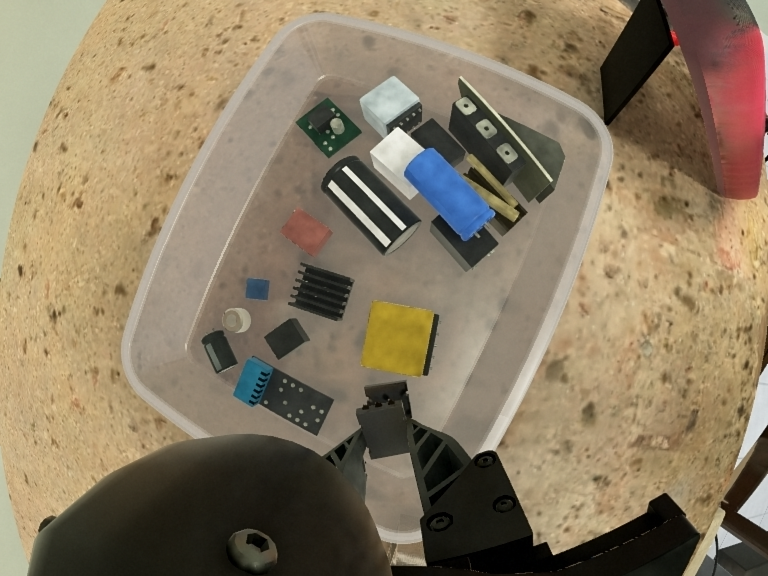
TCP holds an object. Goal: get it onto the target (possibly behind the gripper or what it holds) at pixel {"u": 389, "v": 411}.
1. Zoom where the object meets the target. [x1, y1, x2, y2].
[320, 350, 460, 490]
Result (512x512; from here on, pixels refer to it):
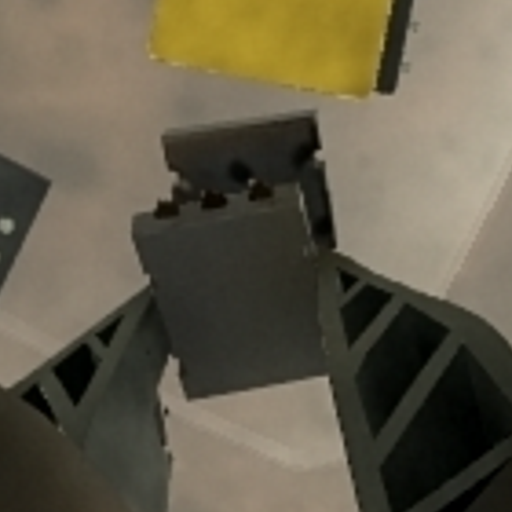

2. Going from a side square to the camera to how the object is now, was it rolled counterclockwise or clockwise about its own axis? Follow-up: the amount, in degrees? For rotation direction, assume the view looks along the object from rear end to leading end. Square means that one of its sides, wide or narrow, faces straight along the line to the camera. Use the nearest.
Counterclockwise, 13°

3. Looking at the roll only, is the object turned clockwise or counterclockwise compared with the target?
Counterclockwise

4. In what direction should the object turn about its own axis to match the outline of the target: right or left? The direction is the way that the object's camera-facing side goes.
Right

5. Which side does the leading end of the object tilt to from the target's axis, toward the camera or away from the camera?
Toward

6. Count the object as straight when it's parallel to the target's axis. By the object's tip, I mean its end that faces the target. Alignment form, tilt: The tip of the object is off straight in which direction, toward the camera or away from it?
The tip is off straight by 14° toward the camera.

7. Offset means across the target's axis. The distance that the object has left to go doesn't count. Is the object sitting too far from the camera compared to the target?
Yes

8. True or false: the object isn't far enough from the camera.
False

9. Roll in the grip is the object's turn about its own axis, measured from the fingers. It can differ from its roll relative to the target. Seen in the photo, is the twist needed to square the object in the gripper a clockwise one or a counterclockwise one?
It's a counterclockwise twist.

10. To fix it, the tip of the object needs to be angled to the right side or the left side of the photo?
It needs to be angled to the right side.

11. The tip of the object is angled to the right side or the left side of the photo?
It is angled to the left side.

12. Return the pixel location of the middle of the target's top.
[254, 223]

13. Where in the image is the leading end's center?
[240, 284]

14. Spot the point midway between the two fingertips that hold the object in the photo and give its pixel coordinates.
[239, 279]

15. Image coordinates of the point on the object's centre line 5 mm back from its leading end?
[241, 308]

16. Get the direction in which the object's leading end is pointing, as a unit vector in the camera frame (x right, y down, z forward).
[0.00, -0.21, 0.98]

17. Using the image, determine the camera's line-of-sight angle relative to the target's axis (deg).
16°

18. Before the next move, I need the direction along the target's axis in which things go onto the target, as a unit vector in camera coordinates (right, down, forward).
[0.08, 0.06, 0.99]
